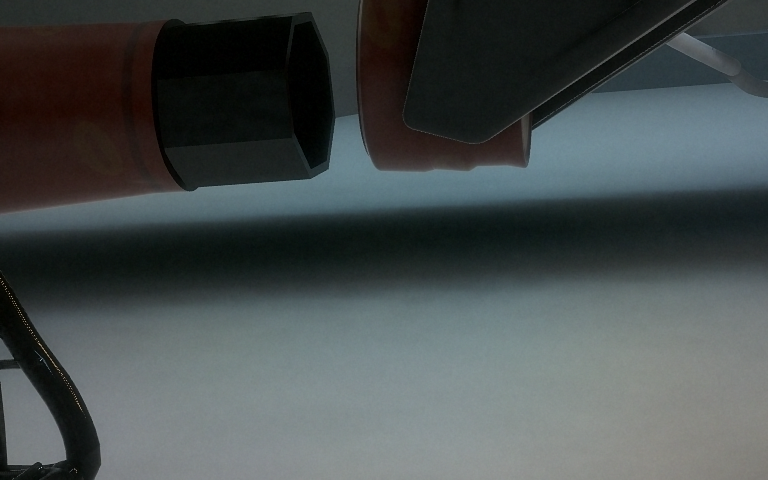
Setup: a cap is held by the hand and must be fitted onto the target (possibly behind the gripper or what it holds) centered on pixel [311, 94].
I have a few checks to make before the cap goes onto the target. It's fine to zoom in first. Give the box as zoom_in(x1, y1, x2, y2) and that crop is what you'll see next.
zoom_in(200, 0, 520, 320)
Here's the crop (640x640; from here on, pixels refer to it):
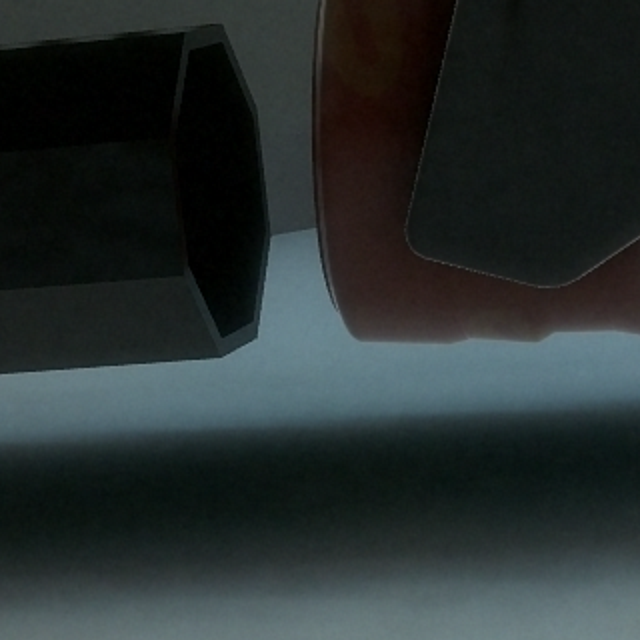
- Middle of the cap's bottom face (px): (337, 137)
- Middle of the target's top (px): (222, 188)
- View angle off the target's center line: 74 degrees
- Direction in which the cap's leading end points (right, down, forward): [-0.99, 0.00, 0.13]
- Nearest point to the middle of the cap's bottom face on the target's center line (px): (335, 179)
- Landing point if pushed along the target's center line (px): (224, 147)
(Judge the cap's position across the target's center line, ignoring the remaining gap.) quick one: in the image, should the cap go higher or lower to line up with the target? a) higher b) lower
b
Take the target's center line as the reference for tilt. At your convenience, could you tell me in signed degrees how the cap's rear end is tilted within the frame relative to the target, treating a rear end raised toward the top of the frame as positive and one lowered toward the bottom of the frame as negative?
-4°
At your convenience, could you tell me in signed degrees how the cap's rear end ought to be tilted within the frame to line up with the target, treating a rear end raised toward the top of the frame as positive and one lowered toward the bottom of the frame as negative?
+4°
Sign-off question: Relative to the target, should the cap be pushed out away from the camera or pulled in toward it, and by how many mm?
In toward the camera, 2 mm
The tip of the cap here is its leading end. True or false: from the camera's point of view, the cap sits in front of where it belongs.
False
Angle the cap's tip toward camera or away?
away
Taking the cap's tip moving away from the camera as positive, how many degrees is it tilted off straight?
-7°
